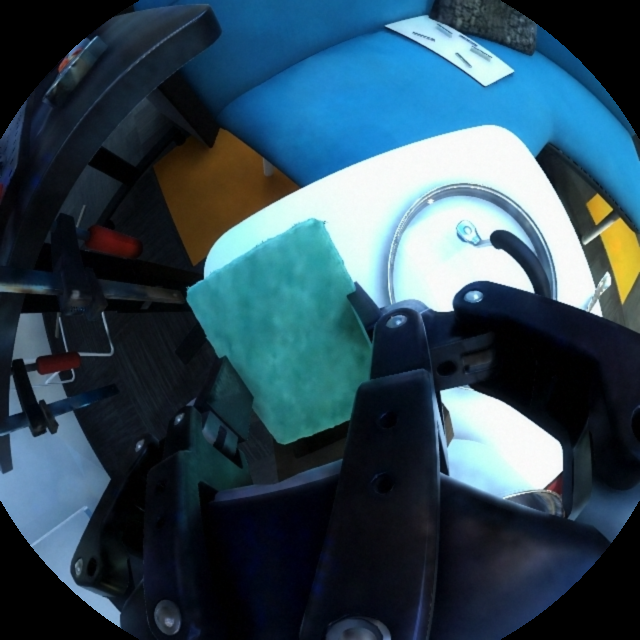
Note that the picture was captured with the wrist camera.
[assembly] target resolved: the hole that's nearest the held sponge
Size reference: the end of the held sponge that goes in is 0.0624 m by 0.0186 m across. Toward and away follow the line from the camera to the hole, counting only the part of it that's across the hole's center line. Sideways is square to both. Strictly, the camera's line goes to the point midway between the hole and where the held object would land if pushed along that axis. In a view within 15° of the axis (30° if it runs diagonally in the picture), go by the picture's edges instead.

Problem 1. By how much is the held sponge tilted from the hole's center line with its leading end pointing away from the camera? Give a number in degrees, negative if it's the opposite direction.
-17
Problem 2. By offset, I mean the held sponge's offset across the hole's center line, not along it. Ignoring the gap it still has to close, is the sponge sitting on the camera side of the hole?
Yes
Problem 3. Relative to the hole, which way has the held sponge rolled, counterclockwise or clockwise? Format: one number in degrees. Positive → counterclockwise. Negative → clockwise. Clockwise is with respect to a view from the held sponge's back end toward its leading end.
-3
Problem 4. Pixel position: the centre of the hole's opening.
(344, 419)
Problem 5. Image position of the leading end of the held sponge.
(339, 416)
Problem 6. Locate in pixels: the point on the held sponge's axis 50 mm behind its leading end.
(286, 324)
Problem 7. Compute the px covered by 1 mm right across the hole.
2.0
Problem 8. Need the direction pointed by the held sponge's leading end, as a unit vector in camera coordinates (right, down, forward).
[0.45, 0.87, 0.22]
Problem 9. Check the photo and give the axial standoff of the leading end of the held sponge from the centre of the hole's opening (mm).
10.0 mm
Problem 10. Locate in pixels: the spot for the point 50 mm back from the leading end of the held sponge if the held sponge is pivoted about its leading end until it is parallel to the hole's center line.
(275, 350)
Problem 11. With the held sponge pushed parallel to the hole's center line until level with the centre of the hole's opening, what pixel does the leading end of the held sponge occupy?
(348, 425)
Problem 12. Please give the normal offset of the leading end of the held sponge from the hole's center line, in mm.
4.1 mm
